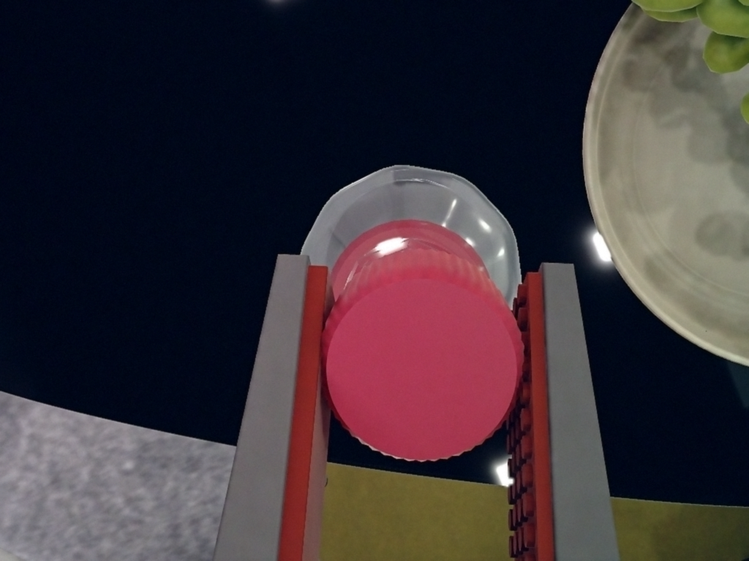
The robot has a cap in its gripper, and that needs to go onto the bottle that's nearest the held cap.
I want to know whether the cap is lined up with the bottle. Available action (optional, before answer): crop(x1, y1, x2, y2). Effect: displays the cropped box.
crop(190, 110, 550, 470)
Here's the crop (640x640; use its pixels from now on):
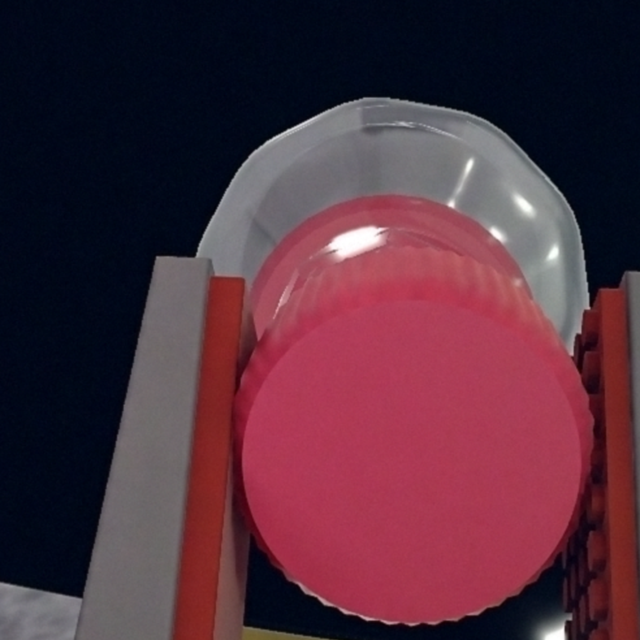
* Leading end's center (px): [409, 409]
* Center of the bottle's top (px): [389, 363]
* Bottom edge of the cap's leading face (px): [408, 565]
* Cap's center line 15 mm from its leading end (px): [410, 461]
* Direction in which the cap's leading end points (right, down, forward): [0.06, -0.20, 0.98]
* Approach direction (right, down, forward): [0.05, -0.08, 1.00]
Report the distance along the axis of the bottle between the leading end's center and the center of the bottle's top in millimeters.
Unclear when looking along the axis: about 2 to 15 mm. A side view would settle it.
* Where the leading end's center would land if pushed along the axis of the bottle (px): [409, 403]
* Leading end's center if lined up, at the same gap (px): [388, 368]
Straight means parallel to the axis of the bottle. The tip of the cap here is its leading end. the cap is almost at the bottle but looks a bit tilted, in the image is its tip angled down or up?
its tip is angled up.
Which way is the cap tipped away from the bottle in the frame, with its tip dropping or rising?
rising
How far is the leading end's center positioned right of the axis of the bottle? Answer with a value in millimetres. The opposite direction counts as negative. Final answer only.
+1.9
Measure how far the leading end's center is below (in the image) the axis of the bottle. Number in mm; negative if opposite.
+3.8
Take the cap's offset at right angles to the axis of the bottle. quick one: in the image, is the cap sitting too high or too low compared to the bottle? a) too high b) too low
b
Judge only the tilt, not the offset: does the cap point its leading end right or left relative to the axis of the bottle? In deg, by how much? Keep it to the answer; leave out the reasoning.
0°
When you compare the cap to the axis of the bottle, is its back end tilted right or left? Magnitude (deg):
0°
